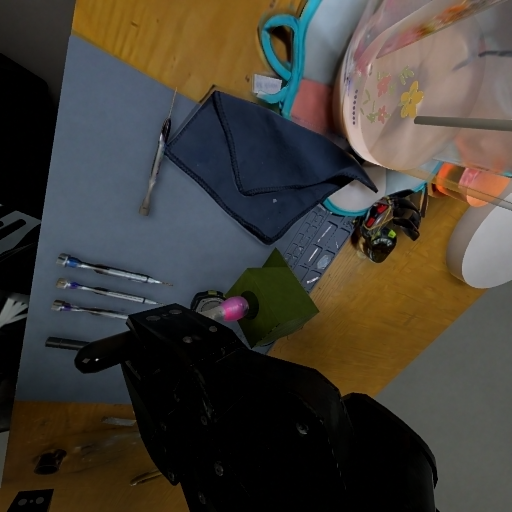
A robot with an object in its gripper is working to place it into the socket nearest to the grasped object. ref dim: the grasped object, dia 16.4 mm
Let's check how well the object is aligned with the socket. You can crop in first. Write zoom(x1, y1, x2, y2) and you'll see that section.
zoom(180, 250, 280, 350)
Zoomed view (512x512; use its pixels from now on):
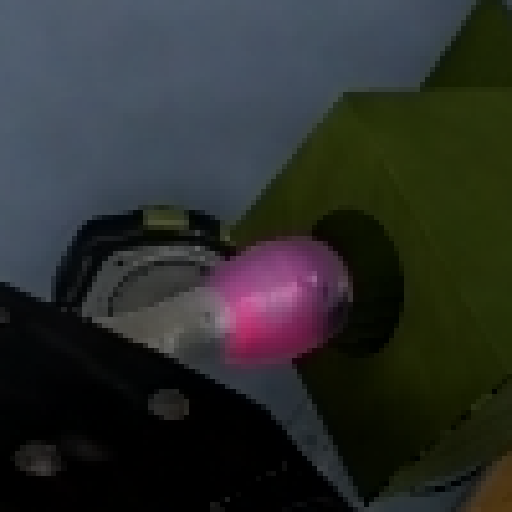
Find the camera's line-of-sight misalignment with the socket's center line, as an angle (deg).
46.2 degrees
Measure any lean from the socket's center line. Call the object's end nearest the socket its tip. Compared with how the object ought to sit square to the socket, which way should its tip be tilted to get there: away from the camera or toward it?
Toward it
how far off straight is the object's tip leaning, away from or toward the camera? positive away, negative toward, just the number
+6.6°
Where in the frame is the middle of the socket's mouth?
(350,281)
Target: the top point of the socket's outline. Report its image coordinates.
(338,207)
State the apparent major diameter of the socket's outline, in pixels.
151 px
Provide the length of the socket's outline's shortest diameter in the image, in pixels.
102 px
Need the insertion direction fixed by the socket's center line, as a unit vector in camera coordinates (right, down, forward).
[0.69, 0.03, 0.72]
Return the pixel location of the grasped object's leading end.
(331,281)
